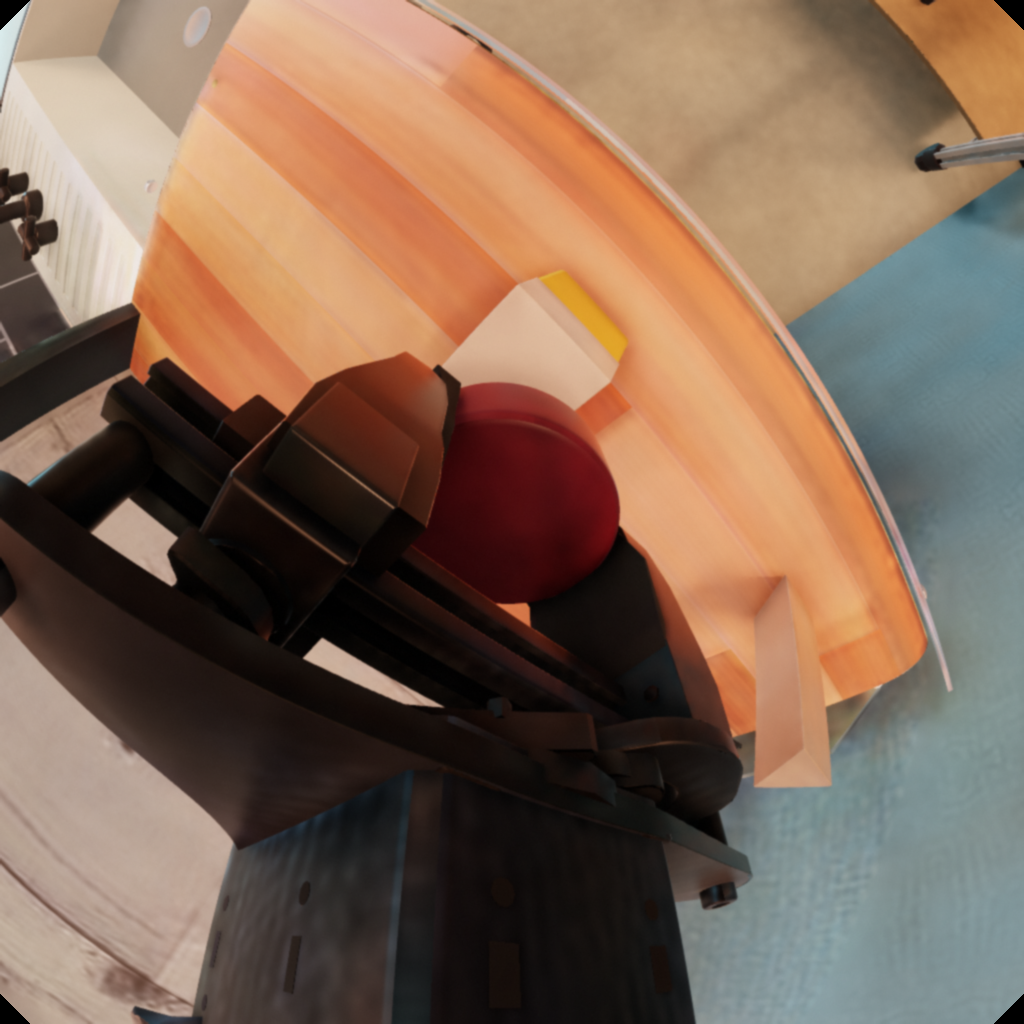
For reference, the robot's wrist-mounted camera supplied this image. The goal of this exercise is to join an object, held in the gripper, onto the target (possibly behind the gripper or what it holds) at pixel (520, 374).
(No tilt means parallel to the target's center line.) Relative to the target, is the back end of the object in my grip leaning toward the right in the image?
Yes

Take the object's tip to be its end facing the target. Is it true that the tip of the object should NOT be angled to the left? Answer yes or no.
yes

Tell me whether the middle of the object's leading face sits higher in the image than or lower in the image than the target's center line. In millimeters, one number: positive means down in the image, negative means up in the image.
13.7

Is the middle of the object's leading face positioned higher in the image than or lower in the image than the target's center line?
lower

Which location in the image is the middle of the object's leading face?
(500, 477)

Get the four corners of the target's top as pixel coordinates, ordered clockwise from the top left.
(517, 282), (612, 382), (522, 455), (437, 369)

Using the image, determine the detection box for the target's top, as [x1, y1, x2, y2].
[437, 282, 612, 455]

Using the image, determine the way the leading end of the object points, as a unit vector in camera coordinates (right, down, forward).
[0.05, -0.58, 0.81]

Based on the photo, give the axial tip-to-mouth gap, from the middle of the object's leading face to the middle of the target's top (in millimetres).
22.6

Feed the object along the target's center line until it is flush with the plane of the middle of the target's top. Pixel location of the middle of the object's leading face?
(534, 431)

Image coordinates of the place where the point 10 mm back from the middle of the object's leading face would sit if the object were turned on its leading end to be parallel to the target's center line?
(480, 504)
